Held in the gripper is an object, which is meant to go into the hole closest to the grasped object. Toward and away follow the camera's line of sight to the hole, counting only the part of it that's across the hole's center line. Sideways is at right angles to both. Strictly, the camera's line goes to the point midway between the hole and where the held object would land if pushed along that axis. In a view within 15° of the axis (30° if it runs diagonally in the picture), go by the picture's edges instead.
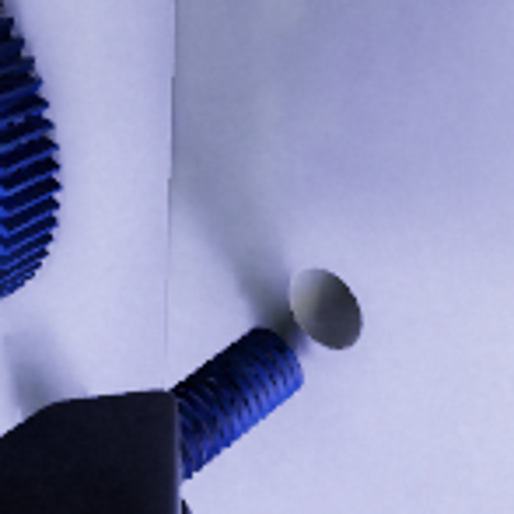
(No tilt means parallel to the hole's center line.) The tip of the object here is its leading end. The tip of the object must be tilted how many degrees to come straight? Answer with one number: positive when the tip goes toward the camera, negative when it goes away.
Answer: -12°

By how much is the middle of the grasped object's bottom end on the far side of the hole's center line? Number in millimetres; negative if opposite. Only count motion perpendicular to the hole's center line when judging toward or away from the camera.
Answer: 7.6
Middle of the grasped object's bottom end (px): [275, 358]
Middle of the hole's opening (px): [324, 308]
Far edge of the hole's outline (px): [301, 327]
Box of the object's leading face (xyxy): [248, 324, 304, 392]
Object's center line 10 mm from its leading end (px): [206, 413]
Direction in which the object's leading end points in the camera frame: [0.69, -0.37, 0.62]
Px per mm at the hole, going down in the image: 9.8
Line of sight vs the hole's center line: 46°
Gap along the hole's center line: 2.7 mm
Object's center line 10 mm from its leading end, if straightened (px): [215, 407]
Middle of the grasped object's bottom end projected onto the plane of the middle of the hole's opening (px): [290, 346]
